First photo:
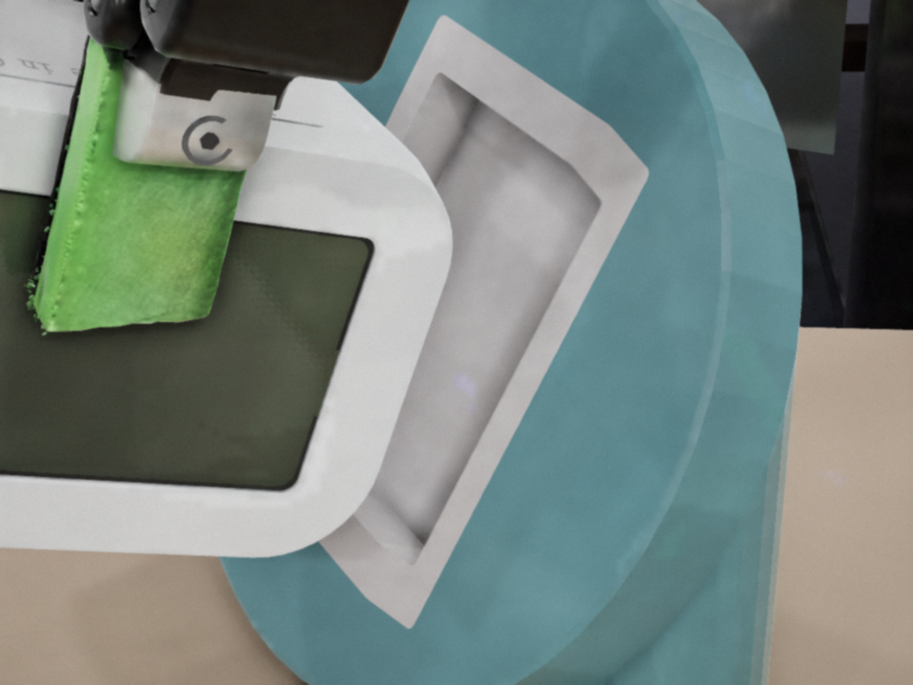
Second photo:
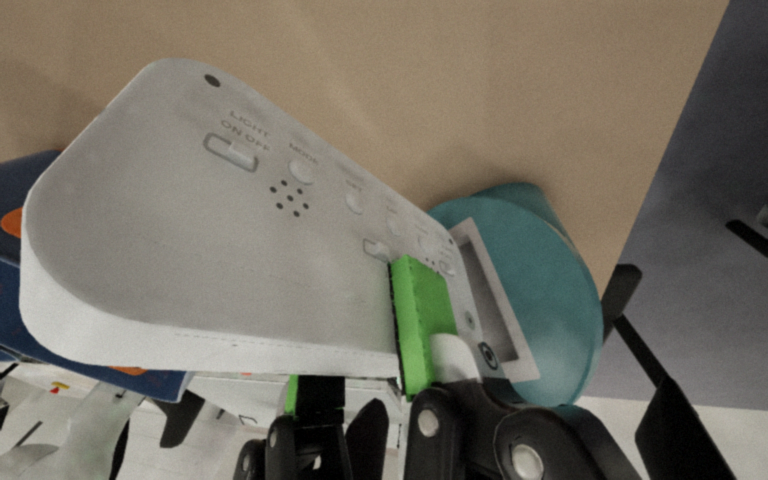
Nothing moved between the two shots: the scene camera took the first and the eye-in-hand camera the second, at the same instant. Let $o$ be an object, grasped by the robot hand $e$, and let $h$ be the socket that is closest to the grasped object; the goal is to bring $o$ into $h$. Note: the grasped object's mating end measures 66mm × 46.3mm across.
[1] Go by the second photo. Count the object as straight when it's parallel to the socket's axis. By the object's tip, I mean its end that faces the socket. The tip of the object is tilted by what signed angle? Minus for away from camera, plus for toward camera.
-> -4°

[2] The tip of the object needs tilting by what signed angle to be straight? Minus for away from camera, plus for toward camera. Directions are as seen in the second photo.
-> +4°

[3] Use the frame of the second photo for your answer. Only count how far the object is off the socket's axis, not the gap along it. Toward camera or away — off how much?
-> 2 mm away from the camera.

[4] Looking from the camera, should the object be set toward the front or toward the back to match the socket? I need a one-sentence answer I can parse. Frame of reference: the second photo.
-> It should be set toward the front.

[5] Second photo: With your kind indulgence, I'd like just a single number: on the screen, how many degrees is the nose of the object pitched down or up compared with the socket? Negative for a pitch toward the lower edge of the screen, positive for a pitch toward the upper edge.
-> -11°

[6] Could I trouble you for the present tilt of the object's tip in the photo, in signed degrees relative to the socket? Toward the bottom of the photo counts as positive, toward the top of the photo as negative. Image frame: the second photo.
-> +11°
